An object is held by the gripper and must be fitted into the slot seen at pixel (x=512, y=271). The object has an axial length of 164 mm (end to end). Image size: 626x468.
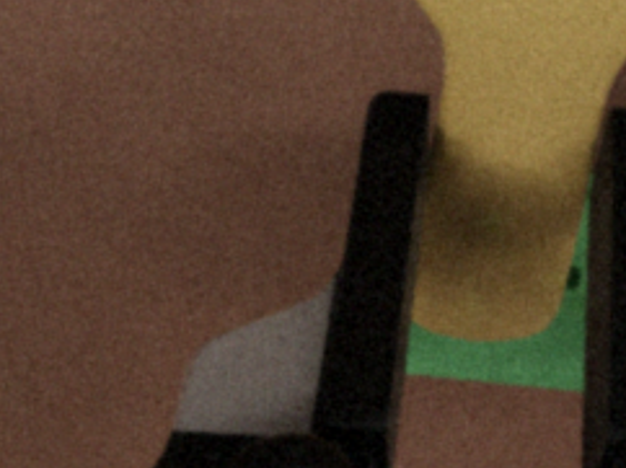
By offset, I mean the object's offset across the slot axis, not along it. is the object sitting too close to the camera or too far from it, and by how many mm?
too close to the camera, 14.4 mm
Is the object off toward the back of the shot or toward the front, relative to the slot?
Toward the front
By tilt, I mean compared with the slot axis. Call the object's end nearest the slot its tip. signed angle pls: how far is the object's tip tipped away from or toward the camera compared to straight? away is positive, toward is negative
+11°
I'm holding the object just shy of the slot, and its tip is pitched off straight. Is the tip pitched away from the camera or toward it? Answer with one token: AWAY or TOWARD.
AWAY
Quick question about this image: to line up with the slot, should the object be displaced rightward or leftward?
It should be displaced rightward.
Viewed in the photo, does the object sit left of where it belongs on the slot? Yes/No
Yes
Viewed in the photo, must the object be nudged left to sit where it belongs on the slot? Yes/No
No
